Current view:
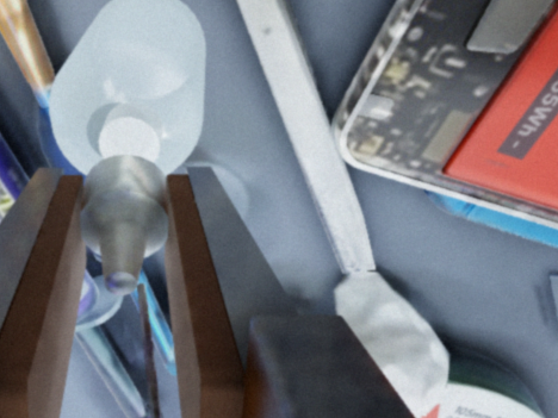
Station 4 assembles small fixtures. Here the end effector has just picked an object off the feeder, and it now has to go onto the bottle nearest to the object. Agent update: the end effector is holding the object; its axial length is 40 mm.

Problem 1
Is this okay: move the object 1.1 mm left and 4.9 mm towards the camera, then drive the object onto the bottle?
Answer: Not yet. Swing the object's back end 6° left and 3° towards the camera, pivoting on its leading end. Then make that move, and guide it straight on.
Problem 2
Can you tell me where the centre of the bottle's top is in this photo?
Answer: (129, 145)
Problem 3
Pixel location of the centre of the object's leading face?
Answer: (126, 190)
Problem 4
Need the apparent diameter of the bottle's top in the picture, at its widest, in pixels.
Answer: 62
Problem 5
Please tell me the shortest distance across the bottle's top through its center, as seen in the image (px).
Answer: 54
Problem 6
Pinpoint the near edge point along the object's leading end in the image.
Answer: (134, 155)
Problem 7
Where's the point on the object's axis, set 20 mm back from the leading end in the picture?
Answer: (120, 284)
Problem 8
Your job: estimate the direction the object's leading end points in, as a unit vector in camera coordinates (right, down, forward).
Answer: [0.02, -0.60, 0.80]
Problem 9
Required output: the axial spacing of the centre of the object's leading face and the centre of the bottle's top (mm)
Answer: 5.2
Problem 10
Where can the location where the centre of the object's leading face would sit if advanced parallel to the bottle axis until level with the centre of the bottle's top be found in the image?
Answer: (129, 173)
